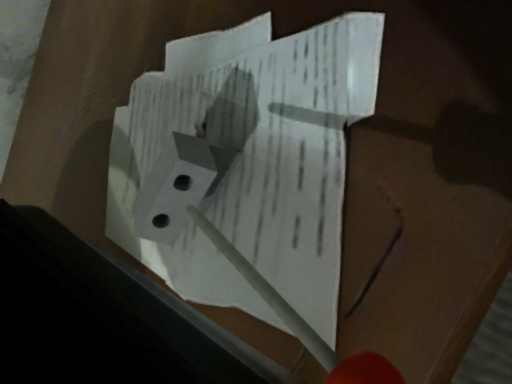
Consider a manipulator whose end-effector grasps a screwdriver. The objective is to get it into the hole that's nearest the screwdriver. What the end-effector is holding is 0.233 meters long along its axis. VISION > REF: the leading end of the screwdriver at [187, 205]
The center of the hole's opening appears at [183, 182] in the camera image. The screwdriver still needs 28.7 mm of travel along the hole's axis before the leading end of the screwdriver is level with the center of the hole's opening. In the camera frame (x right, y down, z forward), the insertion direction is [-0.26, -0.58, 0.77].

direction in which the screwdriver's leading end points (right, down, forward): [-0.50, -0.39, 0.77]
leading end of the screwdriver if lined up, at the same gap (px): [190, 213]
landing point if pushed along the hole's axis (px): [180, 175]
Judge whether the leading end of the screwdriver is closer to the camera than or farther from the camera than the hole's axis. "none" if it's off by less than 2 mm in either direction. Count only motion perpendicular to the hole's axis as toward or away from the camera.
closer
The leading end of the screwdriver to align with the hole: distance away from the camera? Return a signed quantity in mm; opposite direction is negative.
5.7
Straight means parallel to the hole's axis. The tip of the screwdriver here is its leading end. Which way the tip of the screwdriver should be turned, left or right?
It should be turned to the right.
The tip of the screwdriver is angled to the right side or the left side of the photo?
It is angled to the left side.
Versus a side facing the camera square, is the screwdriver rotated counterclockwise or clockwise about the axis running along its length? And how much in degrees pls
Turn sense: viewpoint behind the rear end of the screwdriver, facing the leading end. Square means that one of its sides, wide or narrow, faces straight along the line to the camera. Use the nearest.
Unclear from this view: somewhere between 23° clockwise and 8° counterclockwise. I'd look again from closer, or from another side.
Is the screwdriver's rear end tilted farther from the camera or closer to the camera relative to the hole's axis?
closer
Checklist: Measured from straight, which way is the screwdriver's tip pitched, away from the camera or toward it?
The tip is pitched 7° away from the camera.
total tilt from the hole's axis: 17°
